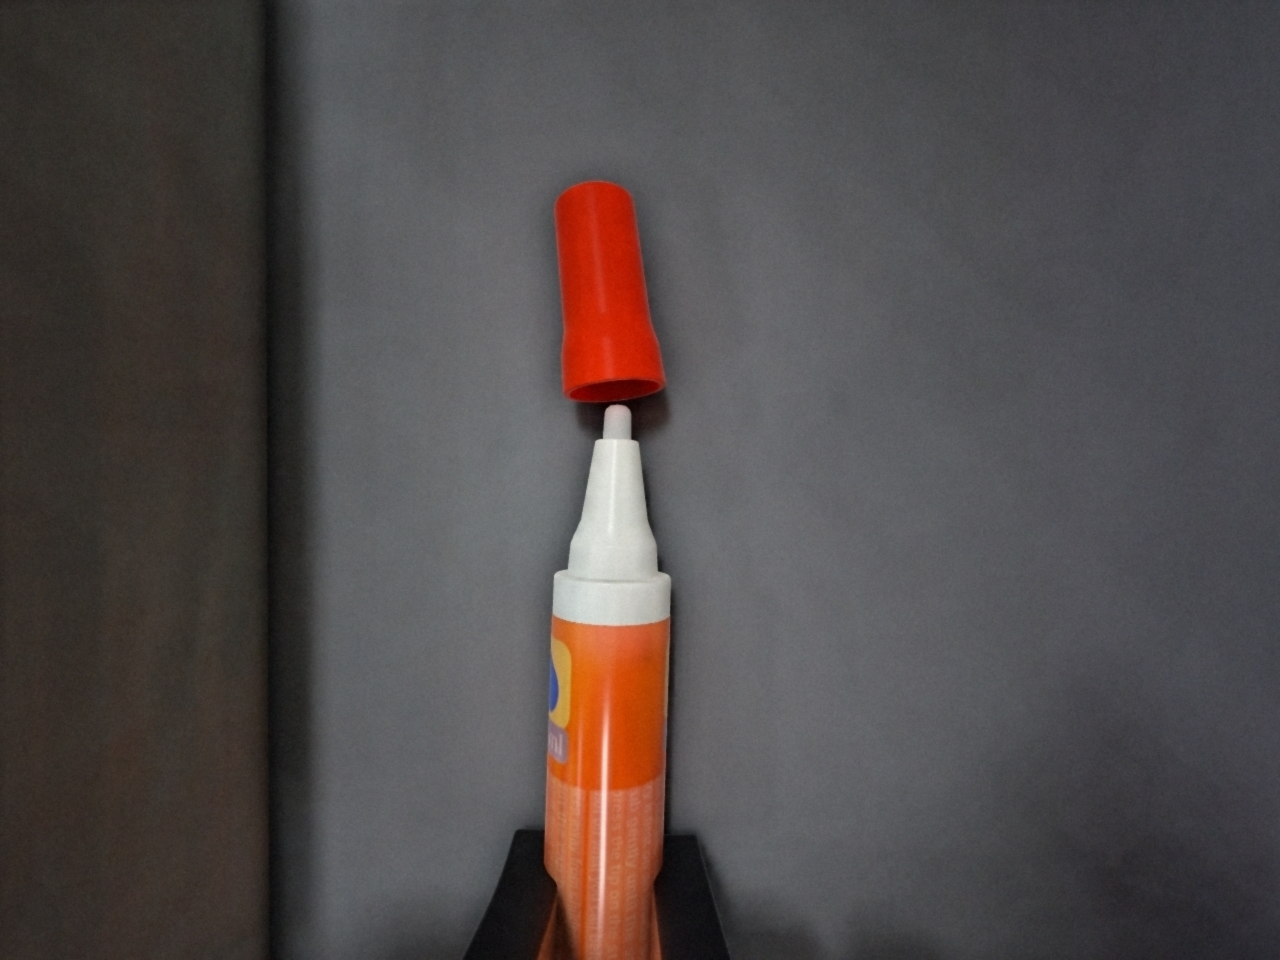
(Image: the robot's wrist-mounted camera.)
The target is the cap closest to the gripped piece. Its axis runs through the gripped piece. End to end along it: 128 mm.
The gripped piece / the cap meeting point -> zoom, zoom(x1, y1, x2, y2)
zoom(470, 330, 770, 630)
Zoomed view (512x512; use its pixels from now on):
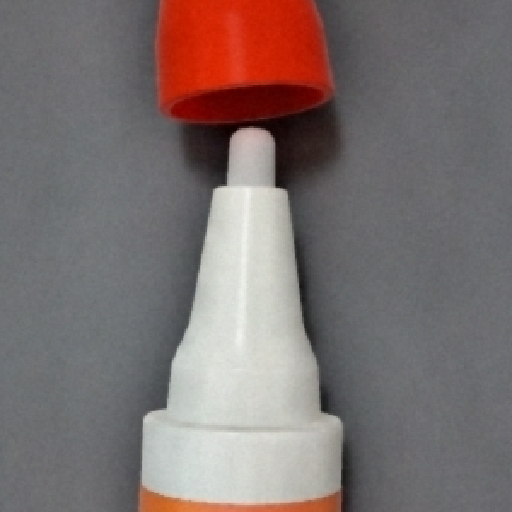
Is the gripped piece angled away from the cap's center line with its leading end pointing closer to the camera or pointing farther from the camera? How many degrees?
Farther, 1°
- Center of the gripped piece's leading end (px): (252, 129)
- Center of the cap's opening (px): (247, 104)
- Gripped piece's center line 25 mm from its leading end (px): (243, 436)
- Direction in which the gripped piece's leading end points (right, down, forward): [0.03, -1.00, 0.05]
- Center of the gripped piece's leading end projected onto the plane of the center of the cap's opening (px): (250, 103)
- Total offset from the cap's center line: 0.3 mm
